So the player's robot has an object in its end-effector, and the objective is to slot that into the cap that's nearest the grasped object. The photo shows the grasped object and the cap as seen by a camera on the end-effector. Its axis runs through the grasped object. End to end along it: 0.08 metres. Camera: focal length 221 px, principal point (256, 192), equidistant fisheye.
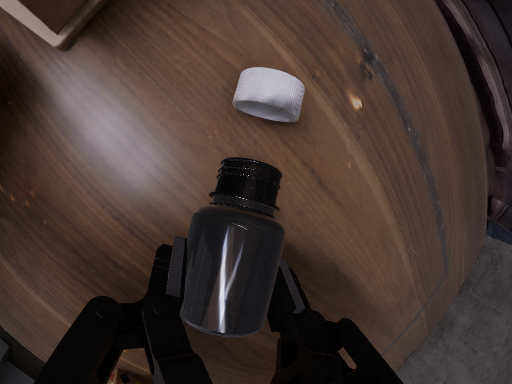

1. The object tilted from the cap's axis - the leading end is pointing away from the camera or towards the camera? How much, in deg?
18° away
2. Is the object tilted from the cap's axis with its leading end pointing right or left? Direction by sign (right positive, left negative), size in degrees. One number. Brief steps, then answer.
Leading end at (251, 168)
50 mm back along its center line: (230, 265)
If it were straight, that would be at (231, 256)
The difference has a component of 0.9 px right
At about 1.9 px/mm, that's 0.9 / 1.9 = 0.5 mm
Its tail end leans asin(0.5 / 50) = 1° that way, so its leading end points left
So: -1
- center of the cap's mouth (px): (265, 111)
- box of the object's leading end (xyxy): [221, 156, 282, 178]
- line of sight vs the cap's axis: 76°
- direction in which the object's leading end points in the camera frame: [0.21, -0.96, 0.19]
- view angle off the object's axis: 73°
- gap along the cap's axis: 31.7 mm
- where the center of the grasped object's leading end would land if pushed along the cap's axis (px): (265, 110)
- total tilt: 18°
